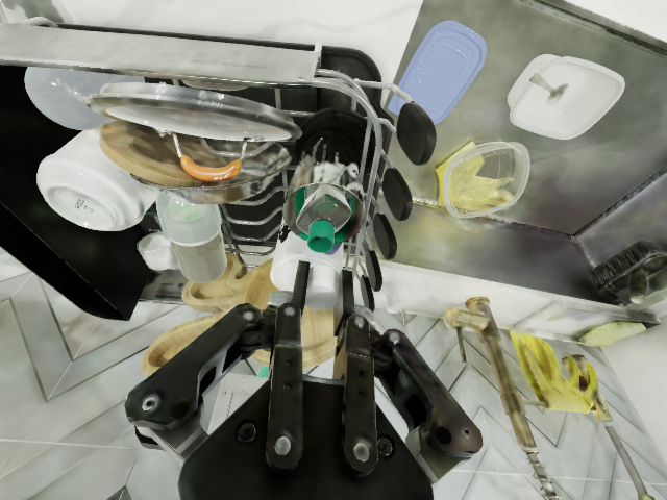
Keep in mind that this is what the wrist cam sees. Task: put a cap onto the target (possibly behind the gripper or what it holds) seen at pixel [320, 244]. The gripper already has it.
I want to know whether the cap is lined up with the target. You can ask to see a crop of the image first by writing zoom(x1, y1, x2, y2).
zoom(220, 210, 360, 350)
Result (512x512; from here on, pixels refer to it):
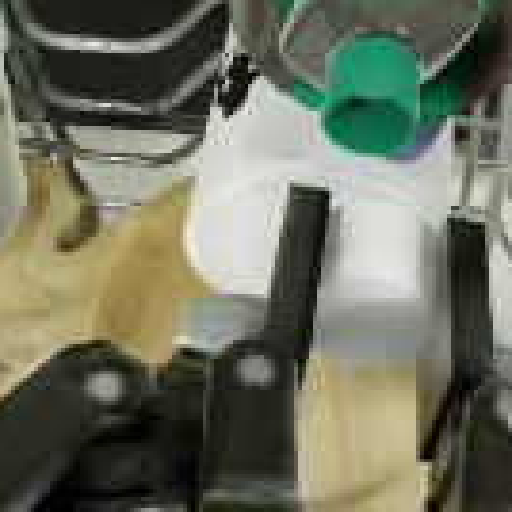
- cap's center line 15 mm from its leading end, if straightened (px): [364, 319]
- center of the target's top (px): [369, 125]
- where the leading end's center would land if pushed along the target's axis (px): [382, 106]
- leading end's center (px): [370, 247]
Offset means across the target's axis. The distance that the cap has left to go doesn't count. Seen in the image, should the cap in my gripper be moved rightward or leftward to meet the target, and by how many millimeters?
Leftward, 2.3 mm
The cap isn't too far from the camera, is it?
No, it isn't.
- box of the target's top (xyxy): [320, 91, 417, 156]
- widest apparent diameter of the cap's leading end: 129 px
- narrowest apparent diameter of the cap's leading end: 92 px
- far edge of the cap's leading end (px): [366, 291]
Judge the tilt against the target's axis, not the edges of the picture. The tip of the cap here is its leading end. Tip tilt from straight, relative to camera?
11° away from the camera.
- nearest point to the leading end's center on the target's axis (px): [356, 264]
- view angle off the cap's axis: 45°
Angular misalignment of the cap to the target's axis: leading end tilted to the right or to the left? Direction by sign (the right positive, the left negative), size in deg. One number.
-2
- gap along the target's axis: 3.47 cm
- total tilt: 11°
